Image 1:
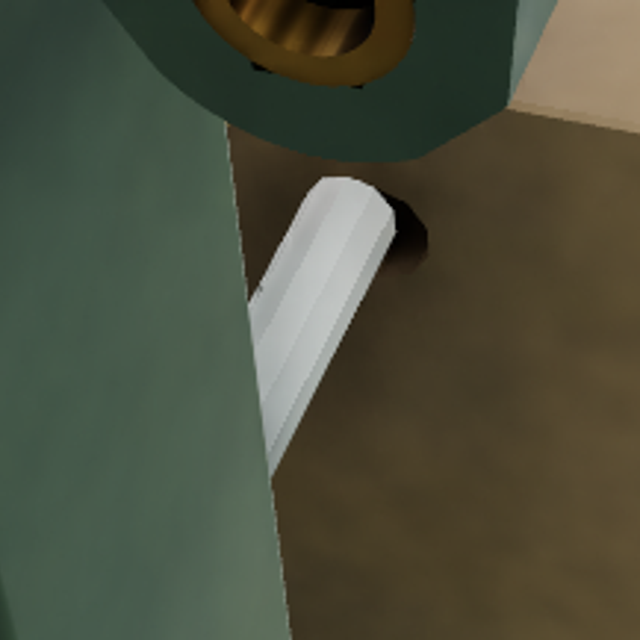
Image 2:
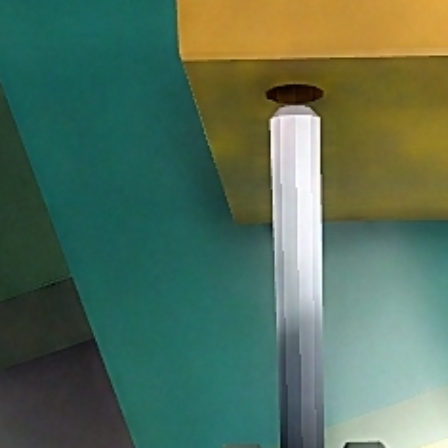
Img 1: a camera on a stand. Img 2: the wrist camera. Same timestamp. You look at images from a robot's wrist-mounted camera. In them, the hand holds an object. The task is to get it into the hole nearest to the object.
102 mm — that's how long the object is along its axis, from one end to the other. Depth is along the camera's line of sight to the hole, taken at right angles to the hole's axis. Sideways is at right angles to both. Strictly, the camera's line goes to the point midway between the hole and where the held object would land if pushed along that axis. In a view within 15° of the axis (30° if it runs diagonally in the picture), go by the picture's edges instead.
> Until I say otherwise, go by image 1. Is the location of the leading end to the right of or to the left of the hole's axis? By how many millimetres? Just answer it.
2.0 mm left
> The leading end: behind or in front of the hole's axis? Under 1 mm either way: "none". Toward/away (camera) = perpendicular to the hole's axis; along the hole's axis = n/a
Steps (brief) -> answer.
Image 1: leading end at (358, 200), hole at (378, 233)
Image 2: leading end at (294, 108), hole at (294, 94)
Let g be the gap along the axis, d the offset away from image 1's camera, and s the offset to the right in image 1
s ≈ -2.0 mm
In image 1 it looks -0.9 mm out along the axis: 0.69 g + 0.72 d + 0.01 s = -0.9
In image 2 it looks 1.3 mm out along the axis: 0.96 g + 0.25 d + 0.13 s = 1.3
Solving: g = 2.6 mm, d = -3.7 mm
So: In front
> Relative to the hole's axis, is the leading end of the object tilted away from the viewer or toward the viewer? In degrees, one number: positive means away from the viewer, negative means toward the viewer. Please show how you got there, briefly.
If it were straight, the object would be seen about 43° from end-on
It's seen about 49° from end-on
Its rear end leans 49 - 43 = 6° away from the viewer, so its leading end points toward the viewer
So: -6
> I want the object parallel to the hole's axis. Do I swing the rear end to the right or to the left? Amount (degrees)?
3 deg left
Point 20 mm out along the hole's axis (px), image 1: (248, 448)
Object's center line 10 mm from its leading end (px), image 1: (295, 321)
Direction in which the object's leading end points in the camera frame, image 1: [0.34, -0.79, 0.51]
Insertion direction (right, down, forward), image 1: [0.35, -0.72, 0.60]
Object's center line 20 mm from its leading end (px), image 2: (299, 314)
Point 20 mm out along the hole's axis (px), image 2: (298, 293)
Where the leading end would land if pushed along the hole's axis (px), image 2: (294, 80)
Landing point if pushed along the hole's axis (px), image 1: (374, 174)
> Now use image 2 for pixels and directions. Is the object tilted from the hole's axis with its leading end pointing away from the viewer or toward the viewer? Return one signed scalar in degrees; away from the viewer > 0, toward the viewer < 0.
-6
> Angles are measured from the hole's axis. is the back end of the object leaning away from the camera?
yes
